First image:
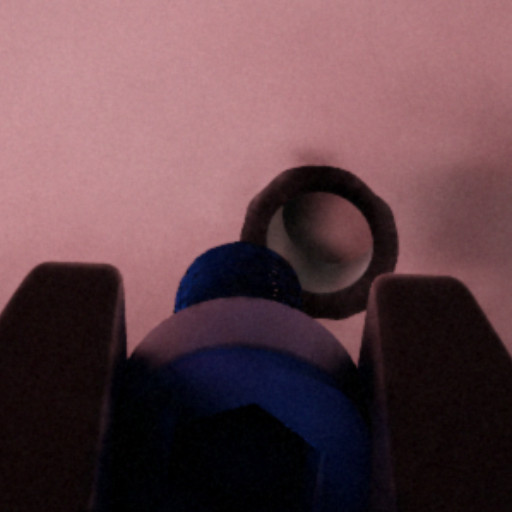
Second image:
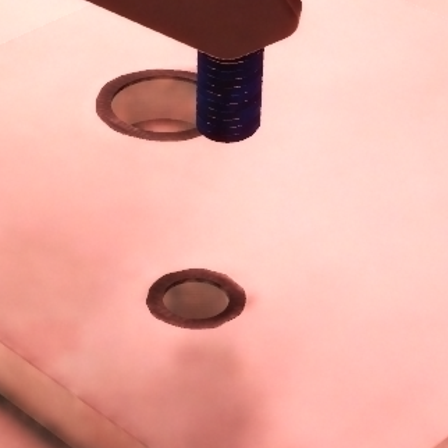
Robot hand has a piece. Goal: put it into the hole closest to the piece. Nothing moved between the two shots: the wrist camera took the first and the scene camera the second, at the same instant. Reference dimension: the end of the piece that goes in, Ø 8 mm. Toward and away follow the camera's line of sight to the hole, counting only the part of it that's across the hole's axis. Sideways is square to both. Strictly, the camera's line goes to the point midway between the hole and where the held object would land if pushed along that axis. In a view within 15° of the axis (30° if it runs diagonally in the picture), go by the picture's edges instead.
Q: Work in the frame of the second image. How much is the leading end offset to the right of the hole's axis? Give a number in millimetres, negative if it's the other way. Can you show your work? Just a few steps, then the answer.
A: Leading end at (228, 123), hole at (195, 298)
Gap along the axis ≈ 26.4 mm
Pushed straight in, it lands at (221, 291)
Its miss has a component of 25.3 px to the right
Scale that way ≈ 7.54 px/mm
Offset = 25.3 / 7.54 = 3.4 mm
Answer: 3.4
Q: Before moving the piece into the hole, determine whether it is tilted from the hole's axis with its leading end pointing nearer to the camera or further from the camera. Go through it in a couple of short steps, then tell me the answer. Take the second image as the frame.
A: Leading end at (228, 123)
10 mm back along its center line: (230, 61)
If it were straight, that would be at (230, 53)
The difference has a component of 7.0 px nearer to the camera
At about 4.13 px/mm, that's 7.0 / 4.13 = 1.7 mm
Its tail end leans asin(1.7 / 10) = 10° that way, so its leading end points further from the camera
Answer: Further
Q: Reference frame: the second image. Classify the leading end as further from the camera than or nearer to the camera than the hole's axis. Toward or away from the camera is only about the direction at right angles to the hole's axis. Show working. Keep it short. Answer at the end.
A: The second image: leading end at (228, 123), hole at (195, 298)
The first image: leading end at (239, 300), hole at (318, 244)
Let g be the gap along the axis, d the offset away from the second image's camera, and s the offset to the right in the second image
s ≈ 3.4 mm
In the second image it looks 21.8 mm out along the axis: 0.79 g + 0.62 d - 0.01 s = 21.8
In the first image it looks -3.1 mm across the axis (right is positive): -0.88 d - 0.48 s = -3.1
Solving: g = 26.3 mm, d = 1.7 mm
Answer: Further
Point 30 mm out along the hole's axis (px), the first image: (262, 368)
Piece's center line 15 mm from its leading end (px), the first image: (239, 381)
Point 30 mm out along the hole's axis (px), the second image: (201, 104)
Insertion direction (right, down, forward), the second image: [0.00, 0.83, 0.55]
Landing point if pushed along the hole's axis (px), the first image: (294, 206)
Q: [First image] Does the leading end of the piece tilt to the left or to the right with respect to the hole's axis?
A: Left
